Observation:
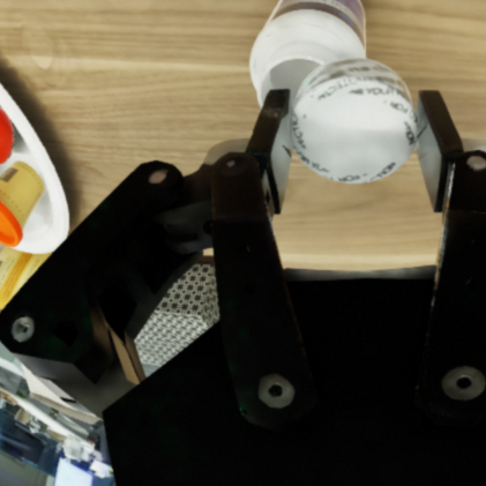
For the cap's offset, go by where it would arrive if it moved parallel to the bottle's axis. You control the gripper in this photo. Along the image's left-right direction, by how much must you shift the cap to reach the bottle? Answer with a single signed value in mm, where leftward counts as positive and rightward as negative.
+18.3 mm
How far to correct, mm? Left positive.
18.3 mm
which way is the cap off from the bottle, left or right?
right
